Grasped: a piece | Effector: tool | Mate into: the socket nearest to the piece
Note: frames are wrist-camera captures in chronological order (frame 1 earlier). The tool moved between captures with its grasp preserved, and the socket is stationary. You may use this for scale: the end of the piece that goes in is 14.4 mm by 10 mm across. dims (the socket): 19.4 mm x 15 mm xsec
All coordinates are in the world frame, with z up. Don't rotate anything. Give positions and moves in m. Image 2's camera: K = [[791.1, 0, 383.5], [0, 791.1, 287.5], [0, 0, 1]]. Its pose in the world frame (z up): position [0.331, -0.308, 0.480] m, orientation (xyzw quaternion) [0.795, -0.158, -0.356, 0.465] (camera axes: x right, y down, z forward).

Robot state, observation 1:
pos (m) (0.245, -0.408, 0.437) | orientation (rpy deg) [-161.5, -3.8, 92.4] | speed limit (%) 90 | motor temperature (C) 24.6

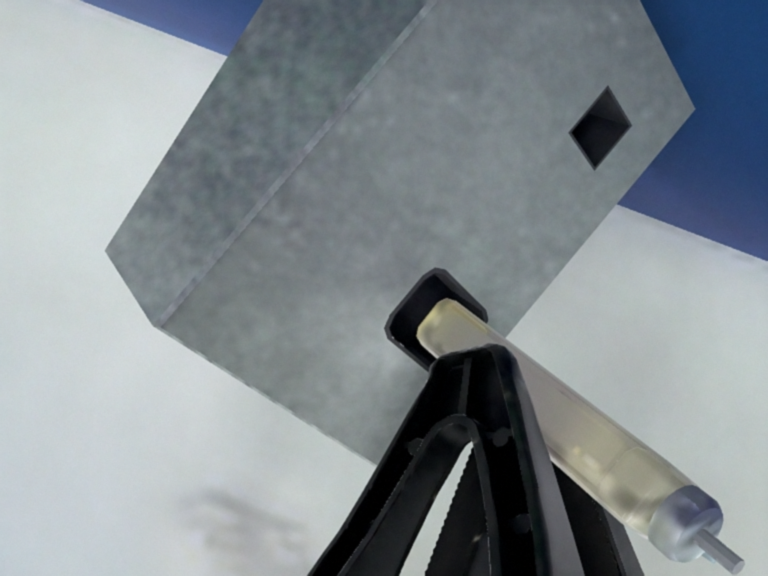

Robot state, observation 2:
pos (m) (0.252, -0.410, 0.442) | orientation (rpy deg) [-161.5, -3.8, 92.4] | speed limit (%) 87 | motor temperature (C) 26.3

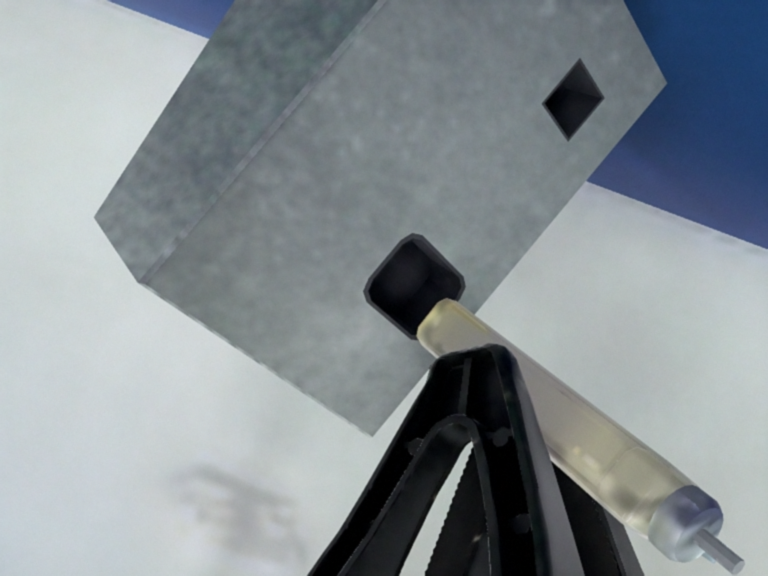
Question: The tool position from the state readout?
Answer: (0.252, -0.410, 0.442)

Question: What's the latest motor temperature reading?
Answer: 26.3 C
